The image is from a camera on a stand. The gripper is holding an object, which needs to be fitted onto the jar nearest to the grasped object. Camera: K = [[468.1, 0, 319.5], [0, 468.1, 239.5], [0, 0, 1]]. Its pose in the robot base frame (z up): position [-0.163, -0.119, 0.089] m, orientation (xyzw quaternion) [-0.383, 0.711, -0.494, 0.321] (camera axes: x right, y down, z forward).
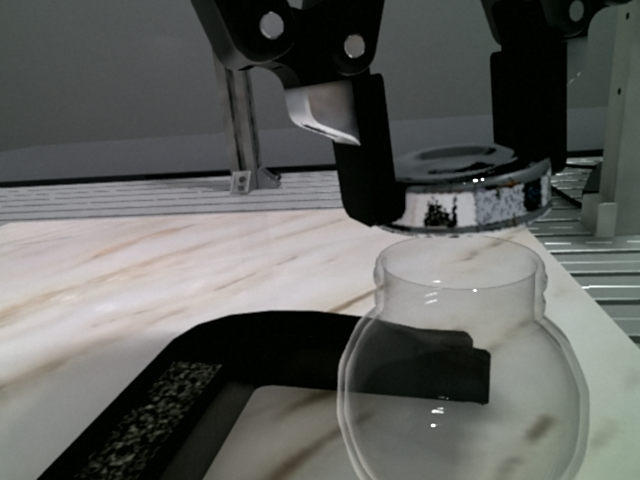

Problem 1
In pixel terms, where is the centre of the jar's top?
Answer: (456, 258)
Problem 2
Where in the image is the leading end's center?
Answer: (455, 206)
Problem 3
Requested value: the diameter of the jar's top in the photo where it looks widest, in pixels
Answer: 170 px
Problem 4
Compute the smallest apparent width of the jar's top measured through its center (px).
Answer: 58 px
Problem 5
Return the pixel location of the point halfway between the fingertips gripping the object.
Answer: (455, 204)
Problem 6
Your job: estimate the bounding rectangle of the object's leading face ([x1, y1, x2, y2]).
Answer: [367, 183, 553, 238]
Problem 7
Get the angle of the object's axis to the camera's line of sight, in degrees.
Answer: 73 degrees
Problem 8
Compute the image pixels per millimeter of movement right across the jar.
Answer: 3.5
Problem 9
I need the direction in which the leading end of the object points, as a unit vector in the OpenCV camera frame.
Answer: [0.15, 0.93, 0.33]
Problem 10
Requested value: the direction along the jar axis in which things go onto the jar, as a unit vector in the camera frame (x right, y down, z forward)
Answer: [0.08, 0.95, 0.31]
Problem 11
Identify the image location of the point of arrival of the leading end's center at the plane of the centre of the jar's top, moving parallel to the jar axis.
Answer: (454, 249)
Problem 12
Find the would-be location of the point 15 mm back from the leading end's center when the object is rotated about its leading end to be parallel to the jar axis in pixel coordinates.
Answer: (455, 156)
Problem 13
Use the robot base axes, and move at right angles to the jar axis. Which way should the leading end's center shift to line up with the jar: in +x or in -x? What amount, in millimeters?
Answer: -x, 5.6 mm
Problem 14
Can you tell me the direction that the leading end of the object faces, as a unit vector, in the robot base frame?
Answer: [-0.01, -0.08, -1.00]
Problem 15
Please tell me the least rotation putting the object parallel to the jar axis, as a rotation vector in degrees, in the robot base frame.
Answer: [4, 0, 0]
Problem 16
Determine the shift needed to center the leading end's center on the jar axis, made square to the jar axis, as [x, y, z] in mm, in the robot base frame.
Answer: [-5.6, 5.0, 0.0]
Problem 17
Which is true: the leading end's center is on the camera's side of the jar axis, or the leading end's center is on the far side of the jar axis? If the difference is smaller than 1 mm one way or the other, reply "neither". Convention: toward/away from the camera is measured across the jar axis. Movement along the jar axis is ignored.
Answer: Far side
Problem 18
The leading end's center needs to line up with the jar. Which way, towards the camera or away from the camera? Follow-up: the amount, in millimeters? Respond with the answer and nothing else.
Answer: Towards, 7.4 mm
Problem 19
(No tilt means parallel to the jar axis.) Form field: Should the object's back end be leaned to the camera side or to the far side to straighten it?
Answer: The back end should be leaned 3° to the far side.
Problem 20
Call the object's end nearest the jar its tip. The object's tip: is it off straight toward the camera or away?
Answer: Away, by 3°.
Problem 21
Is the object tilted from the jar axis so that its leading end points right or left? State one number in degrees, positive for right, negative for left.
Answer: +3
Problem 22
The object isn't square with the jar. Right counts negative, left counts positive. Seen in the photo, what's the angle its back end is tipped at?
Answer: 3°
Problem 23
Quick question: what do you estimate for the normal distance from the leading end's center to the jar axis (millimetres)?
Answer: 7.5 mm
